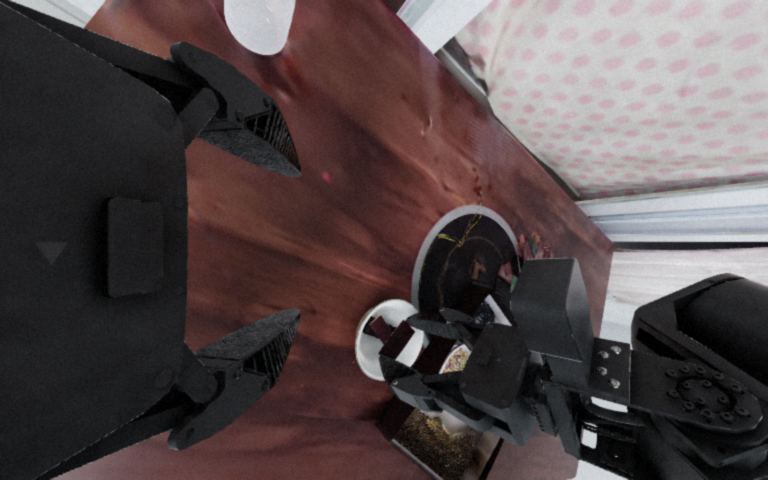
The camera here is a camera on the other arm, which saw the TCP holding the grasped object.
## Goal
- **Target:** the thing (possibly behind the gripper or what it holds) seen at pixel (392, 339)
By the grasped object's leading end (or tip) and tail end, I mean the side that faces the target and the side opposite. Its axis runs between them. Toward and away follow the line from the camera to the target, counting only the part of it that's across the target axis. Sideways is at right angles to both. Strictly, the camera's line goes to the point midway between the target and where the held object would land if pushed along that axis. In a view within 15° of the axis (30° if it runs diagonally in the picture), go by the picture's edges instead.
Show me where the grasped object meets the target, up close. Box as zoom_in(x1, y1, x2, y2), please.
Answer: zoom_in(330, 260, 480, 410)
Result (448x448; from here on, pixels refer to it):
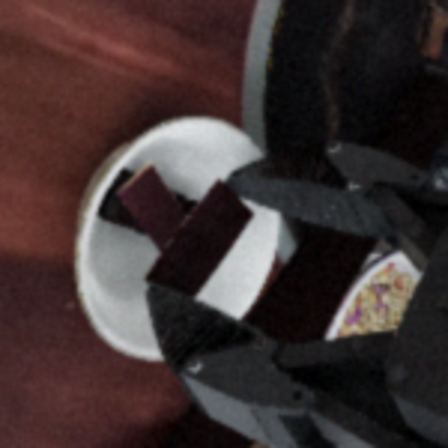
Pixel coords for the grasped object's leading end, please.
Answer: [199, 245]
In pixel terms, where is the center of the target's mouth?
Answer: [185, 237]
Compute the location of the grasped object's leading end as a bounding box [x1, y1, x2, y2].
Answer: [140, 178, 253, 319]
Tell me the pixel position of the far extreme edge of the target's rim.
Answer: [256, 281]
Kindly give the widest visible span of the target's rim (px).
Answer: 230 px
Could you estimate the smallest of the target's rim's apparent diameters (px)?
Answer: 175 px
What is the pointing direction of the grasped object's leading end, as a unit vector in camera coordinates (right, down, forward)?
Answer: [-0.36, 0.45, 0.82]
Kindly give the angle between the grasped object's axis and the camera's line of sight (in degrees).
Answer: 25°
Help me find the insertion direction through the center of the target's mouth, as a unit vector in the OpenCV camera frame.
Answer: [-0.51, 0.00, 0.86]
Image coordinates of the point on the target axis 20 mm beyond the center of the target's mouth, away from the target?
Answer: [209, 252]
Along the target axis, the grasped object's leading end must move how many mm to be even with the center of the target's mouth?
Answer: 11 mm
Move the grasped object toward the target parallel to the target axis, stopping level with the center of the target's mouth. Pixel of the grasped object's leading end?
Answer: [187, 237]
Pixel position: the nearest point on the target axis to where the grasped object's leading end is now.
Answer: [198, 245]
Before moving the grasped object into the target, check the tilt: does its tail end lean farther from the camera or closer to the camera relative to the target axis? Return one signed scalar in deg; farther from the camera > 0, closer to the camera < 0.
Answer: -22
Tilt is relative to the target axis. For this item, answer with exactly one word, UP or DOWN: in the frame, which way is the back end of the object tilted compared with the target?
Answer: UP
